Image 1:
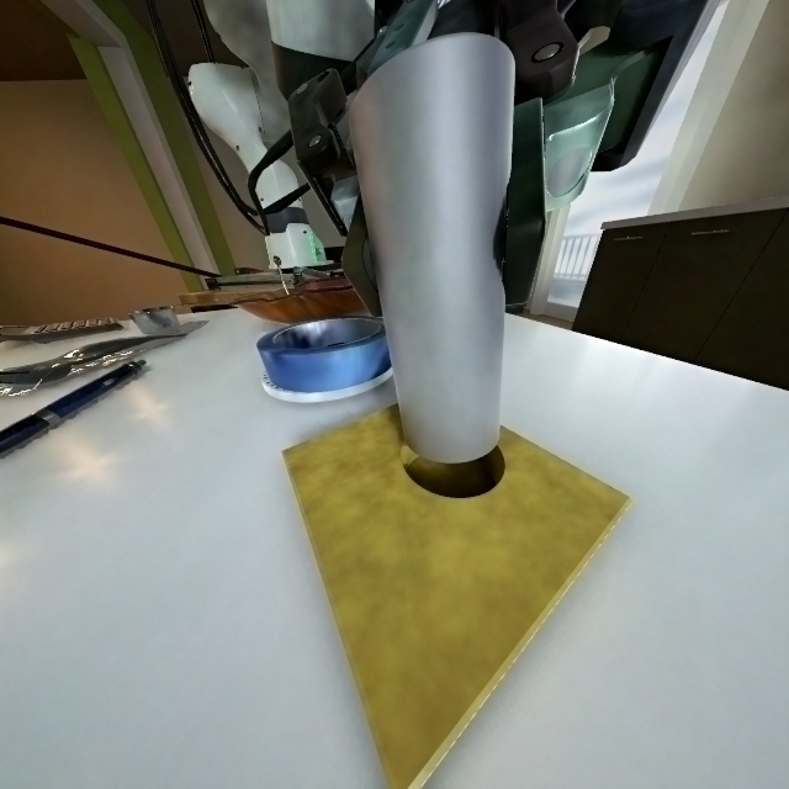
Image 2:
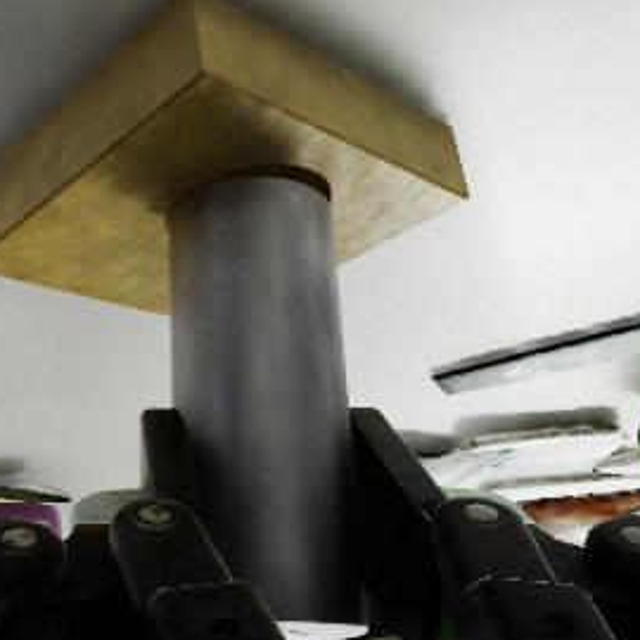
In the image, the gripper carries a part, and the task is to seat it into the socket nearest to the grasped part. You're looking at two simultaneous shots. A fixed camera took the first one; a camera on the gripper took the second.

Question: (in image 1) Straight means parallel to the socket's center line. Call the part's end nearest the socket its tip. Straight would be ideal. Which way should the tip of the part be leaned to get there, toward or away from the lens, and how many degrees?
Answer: Away from the lens, 3°
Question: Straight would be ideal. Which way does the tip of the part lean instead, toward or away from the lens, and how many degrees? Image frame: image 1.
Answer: Toward the lens, 3°
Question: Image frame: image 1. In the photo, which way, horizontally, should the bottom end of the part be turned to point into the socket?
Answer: Left
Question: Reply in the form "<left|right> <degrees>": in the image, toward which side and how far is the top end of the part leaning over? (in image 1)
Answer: left 6
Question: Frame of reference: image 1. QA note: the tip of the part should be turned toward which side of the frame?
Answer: Left
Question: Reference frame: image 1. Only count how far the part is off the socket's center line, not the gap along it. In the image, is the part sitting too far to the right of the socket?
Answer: No
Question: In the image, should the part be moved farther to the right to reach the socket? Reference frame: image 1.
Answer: Yes
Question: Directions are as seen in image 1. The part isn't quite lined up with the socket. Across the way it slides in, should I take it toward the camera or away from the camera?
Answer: toward
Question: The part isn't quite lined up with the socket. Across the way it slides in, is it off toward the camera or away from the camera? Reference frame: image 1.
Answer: away
